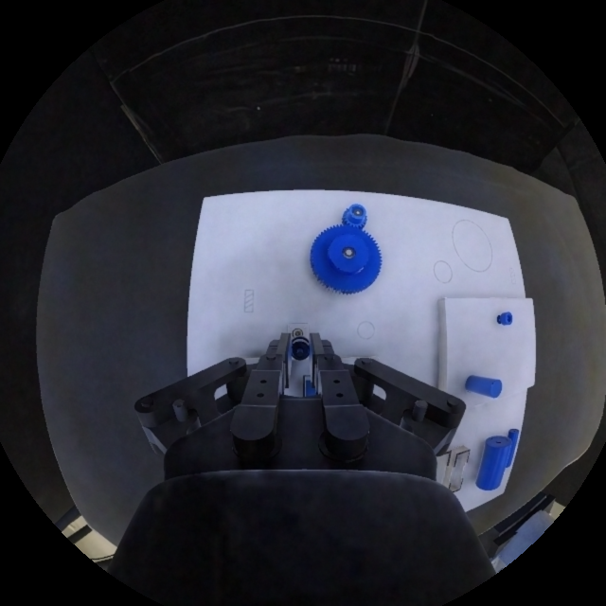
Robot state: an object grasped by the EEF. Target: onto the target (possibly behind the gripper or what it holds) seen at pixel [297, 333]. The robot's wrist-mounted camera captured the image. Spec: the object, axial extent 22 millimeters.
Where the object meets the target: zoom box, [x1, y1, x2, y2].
[220, 290, 320, 390]
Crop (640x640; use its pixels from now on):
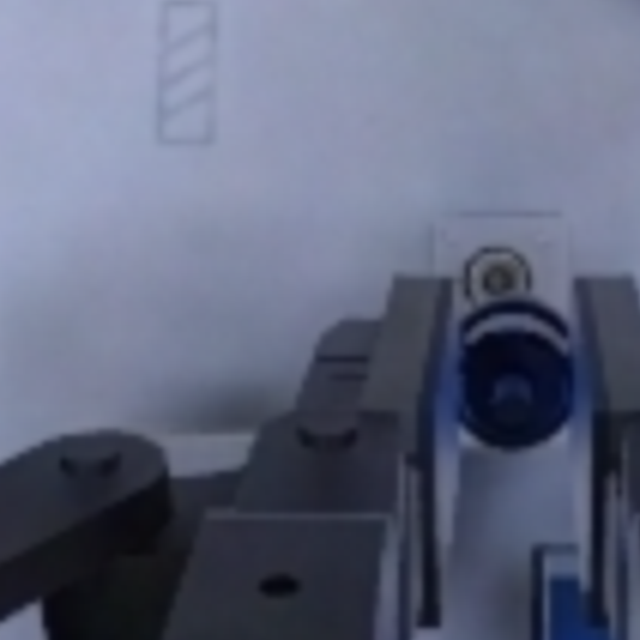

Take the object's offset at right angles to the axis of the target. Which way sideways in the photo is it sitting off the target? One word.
right

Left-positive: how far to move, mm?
2.1 mm

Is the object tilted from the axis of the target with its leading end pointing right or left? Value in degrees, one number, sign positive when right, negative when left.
-1

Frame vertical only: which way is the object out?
Toward the bottom

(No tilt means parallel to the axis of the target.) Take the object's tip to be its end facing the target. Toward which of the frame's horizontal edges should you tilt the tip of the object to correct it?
Toward the bottom edge
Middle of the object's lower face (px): [514, 353]
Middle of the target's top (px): [497, 281]
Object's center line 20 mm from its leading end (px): [512, 403]
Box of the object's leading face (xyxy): [450, 291, 578, 414]
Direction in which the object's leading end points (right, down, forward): [0.00, -0.08, 1.00]

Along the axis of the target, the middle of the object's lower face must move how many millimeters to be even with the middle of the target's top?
Unclear when looking along the axis: roughly 1 to 20 mm. A side view would help.
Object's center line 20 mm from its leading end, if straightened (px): [510, 359]
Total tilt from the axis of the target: 13 degrees
